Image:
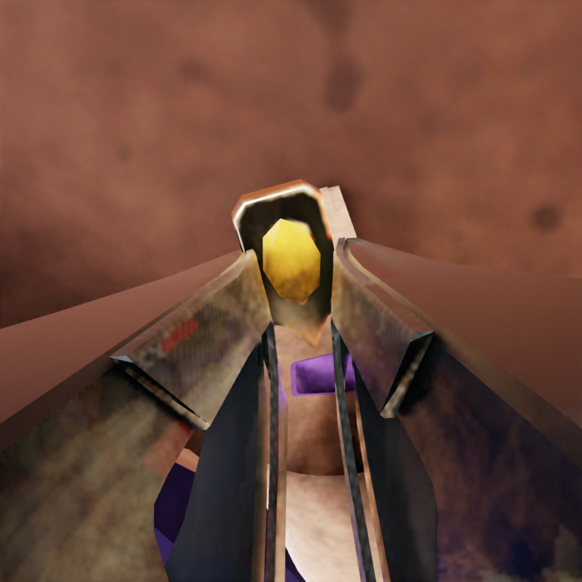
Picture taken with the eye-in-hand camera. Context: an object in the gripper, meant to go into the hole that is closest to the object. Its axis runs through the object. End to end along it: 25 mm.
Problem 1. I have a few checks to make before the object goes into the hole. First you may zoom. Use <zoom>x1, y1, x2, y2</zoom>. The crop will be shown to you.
<zoom>120, 90, 460, 430</zoom>
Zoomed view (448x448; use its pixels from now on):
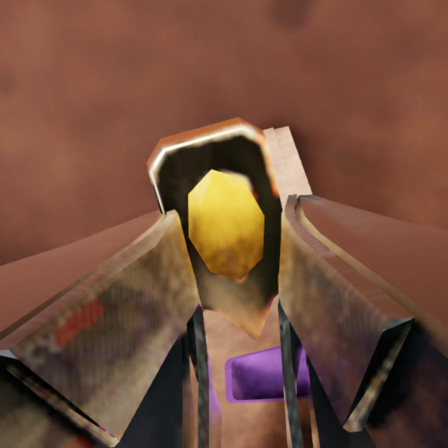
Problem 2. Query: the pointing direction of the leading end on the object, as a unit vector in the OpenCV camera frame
[0.22, 0.84, 0.49]
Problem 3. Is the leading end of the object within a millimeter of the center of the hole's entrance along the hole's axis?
no
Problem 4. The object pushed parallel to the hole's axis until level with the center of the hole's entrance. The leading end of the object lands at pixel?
[273, 388]
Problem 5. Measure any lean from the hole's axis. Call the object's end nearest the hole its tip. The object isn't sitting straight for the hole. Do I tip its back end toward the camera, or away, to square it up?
Toward
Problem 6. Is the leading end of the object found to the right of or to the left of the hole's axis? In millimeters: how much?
4.2 mm left
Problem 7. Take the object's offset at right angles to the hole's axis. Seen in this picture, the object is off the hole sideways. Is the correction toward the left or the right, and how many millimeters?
Toward the right, 4.2 mm
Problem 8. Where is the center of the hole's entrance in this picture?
[304, 368]
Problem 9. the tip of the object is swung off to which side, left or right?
left
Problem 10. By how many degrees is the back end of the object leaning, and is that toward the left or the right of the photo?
3.9°, toward the right.
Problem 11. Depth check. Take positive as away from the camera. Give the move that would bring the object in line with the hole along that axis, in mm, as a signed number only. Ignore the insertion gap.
+1.8
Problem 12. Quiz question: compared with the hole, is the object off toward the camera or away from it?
Toward it
